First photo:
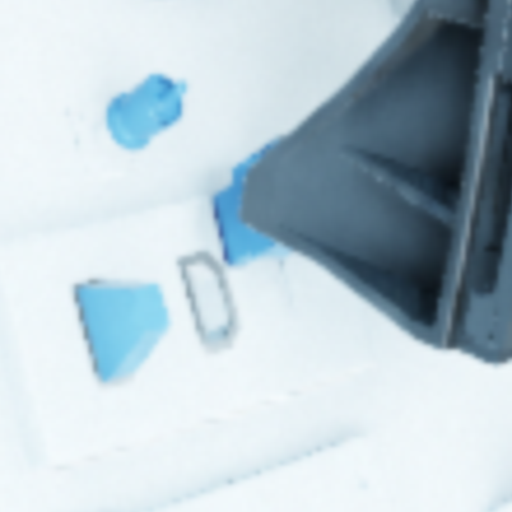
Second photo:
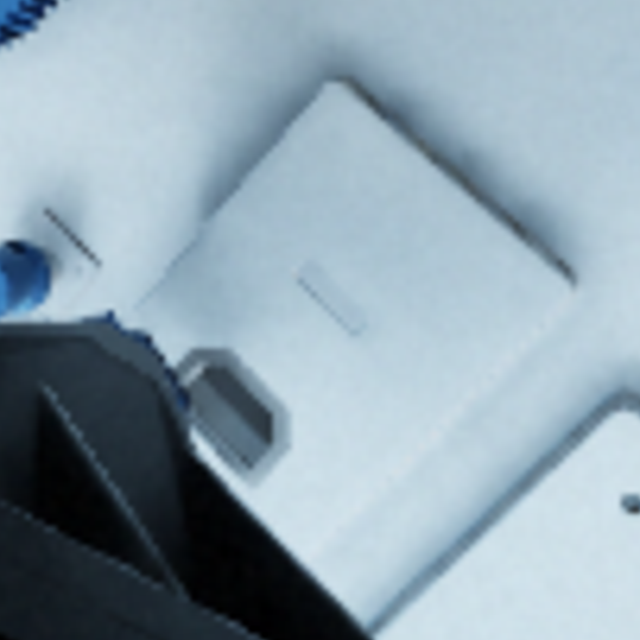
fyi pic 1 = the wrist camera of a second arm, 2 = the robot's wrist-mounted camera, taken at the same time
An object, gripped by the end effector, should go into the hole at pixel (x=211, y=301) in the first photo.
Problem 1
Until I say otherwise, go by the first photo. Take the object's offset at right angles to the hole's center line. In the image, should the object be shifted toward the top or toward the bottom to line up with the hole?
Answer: Toward the bottom
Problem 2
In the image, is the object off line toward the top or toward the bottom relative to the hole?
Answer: Toward the top
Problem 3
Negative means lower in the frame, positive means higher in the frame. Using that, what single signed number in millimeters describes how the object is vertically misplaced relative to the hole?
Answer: +12 mm
